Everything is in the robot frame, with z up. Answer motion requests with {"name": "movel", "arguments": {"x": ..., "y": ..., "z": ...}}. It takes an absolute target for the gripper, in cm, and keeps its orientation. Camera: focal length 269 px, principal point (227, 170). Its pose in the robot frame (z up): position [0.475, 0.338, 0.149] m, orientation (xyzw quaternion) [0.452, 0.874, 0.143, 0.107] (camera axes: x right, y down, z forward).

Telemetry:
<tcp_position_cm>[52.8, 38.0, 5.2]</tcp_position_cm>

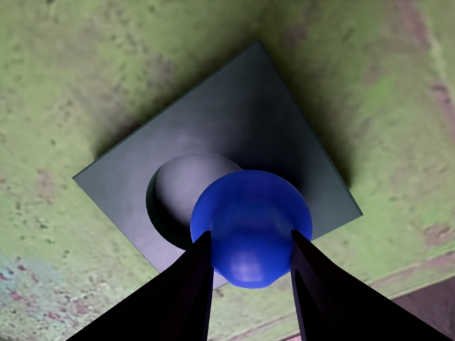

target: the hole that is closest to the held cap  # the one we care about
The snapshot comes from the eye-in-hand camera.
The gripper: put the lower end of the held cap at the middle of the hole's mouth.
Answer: {"name": "movel", "arguments": {"x": 54.1, "y": 35.8, "z": 3.6}}
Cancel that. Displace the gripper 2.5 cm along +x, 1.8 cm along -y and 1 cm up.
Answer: {"name": "movel", "arguments": {"x": 55.3, "y": 36.2, "z": 6.2}}
